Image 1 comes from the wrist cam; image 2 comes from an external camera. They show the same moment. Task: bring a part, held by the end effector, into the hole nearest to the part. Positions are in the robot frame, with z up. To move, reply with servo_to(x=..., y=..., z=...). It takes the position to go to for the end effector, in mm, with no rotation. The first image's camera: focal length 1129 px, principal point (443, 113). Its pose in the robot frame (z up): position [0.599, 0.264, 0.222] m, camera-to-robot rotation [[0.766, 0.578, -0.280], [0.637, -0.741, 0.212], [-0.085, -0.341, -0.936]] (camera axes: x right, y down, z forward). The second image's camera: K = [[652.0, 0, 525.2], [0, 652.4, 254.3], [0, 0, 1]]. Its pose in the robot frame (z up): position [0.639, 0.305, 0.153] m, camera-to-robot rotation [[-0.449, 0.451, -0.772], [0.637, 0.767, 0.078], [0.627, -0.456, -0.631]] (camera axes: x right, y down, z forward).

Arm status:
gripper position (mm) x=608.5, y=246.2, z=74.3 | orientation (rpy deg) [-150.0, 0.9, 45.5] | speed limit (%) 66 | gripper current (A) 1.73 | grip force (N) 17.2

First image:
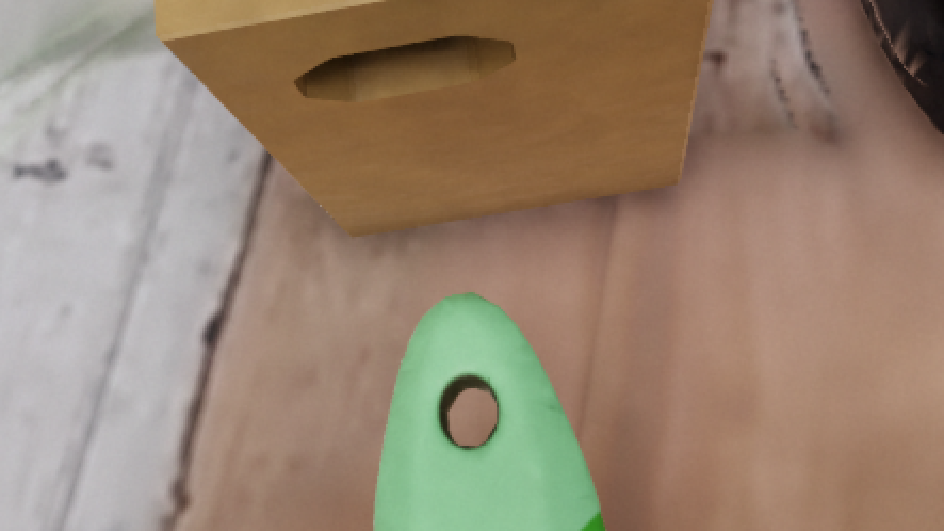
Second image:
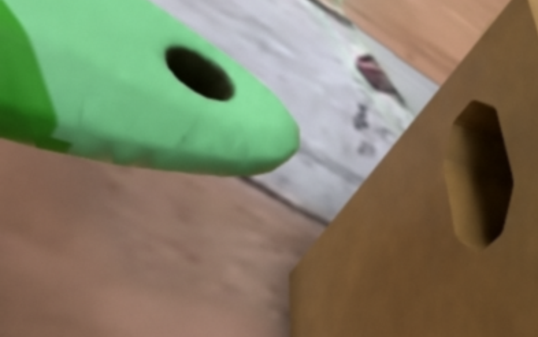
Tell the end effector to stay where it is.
servo_to(x=608.5, y=246.2, z=74.3)
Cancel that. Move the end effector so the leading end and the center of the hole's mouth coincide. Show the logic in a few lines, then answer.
Now at x=608.5, y=246.2, z=74.3
Move by x=-24.5, y=18.8, z=3.5
x: 608.5 - 24.5 = 584.0
y: 246.2 + 18.8 = 265.0
z: 74.3 + 3.5 = 77.8
Final answer: servo_to(x=584.0, y=265.0, z=77.8)
